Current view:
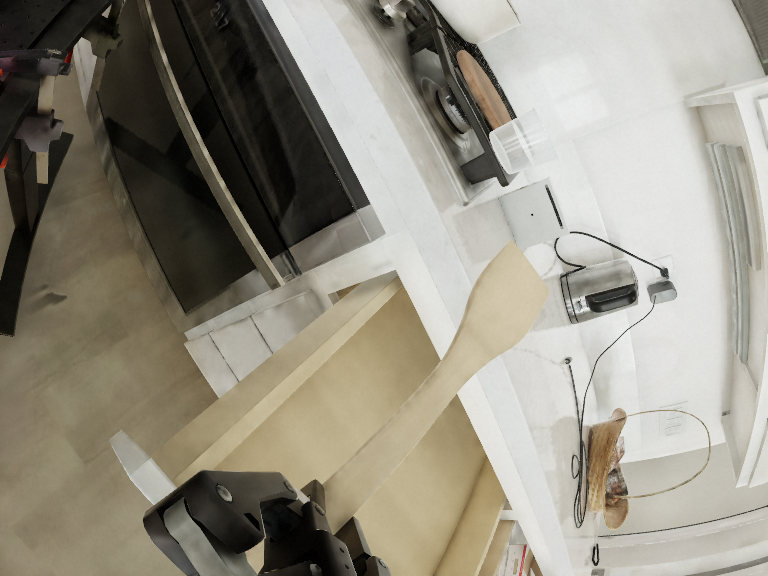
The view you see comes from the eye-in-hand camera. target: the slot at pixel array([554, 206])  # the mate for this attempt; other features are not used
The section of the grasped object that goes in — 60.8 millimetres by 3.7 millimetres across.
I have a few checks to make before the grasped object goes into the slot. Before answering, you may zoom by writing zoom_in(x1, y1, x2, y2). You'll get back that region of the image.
zoom_in(250, 100, 660, 510)
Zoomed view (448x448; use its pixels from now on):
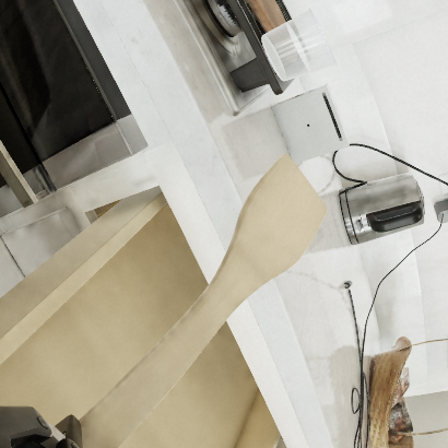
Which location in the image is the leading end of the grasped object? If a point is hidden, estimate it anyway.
[307, 180]
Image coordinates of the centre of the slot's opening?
[332, 116]
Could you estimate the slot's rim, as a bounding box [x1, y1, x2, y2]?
[322, 95, 341, 138]
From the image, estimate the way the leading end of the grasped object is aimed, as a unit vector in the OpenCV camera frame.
[0.65, -0.56, 0.51]
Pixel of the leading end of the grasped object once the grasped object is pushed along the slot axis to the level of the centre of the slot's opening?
[326, 128]
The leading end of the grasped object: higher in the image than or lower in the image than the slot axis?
lower
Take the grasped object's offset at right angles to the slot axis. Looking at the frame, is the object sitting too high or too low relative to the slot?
Too low
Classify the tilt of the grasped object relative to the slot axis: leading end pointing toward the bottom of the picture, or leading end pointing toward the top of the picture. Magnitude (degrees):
up, 17 degrees
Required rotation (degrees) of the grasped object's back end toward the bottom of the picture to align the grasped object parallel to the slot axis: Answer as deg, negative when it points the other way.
-17
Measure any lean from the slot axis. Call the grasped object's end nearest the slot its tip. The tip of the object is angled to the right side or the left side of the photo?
It is angled to the right side.
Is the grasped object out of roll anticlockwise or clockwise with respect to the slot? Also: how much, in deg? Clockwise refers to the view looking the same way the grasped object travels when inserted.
anticlockwise, 16 degrees
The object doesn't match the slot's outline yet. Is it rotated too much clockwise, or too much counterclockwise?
It's rotated too much counterclockwise.
